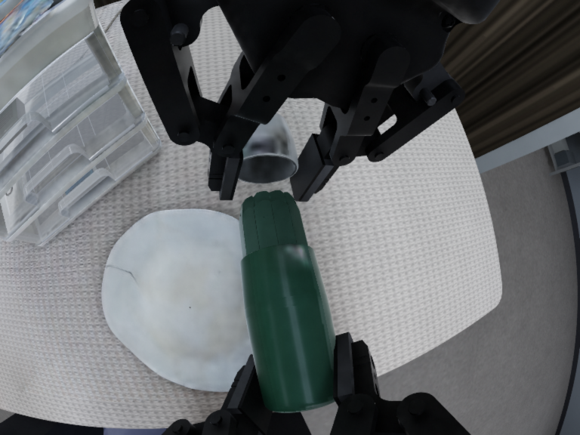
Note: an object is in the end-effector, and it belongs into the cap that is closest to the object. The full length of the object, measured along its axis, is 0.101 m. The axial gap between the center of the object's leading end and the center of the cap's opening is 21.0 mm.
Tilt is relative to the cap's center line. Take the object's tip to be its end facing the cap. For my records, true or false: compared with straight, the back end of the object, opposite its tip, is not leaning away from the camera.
True

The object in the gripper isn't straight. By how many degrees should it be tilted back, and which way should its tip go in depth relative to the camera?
13.1°, tip toward the camera

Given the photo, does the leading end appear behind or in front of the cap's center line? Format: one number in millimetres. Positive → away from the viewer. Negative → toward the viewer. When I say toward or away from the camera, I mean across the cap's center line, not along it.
0.1

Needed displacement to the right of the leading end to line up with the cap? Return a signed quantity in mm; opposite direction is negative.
-0.3
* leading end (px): [267, 205]
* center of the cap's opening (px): [264, 170]
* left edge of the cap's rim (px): [234, 172]
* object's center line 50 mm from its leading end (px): [284, 295]
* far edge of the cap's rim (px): [265, 182]
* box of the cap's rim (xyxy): [234, 155, 294, 182]
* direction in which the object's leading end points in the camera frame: [-0.19, -0.86, 0.47]
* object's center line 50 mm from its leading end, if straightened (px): [275, 299]
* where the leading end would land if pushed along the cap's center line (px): [265, 170]
